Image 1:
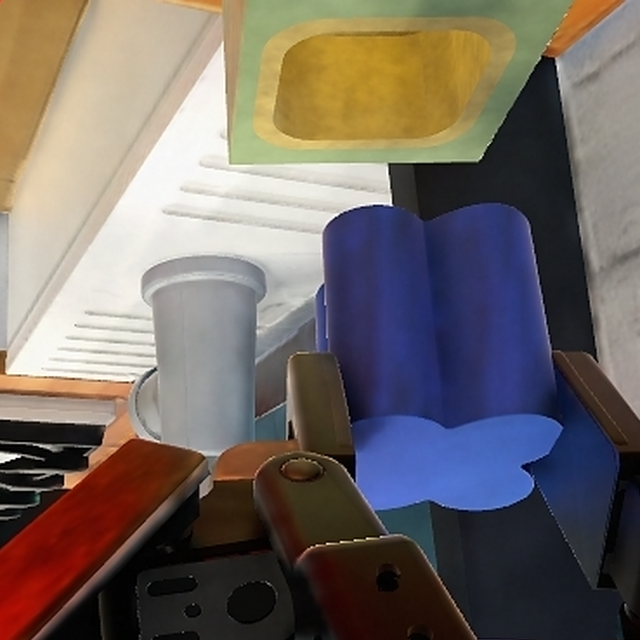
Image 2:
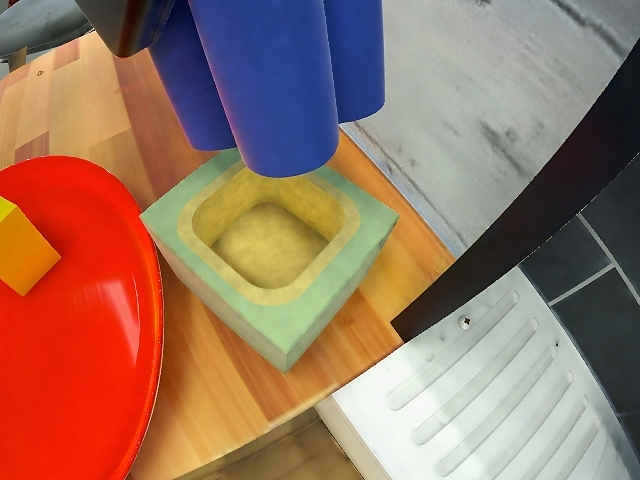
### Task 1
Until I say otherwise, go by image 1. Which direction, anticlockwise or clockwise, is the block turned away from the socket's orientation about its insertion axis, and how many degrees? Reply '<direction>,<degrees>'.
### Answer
anticlockwise,3

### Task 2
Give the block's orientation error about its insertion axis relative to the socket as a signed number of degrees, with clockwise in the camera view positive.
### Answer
-3°

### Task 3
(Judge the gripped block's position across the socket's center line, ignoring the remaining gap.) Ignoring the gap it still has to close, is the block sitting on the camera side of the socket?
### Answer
No

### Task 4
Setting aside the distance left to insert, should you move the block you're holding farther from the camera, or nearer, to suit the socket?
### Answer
Nearer

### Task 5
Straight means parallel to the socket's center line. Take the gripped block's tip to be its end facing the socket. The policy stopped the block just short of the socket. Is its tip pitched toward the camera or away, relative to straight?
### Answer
Its tip is pitched away from the camera.

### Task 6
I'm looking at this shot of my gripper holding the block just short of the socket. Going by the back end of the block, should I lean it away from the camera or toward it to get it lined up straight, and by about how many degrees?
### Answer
Away from the camera, 15°

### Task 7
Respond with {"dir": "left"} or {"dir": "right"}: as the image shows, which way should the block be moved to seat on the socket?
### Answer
{"dir": "left"}

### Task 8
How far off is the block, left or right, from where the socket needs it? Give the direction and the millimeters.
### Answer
5 mm right
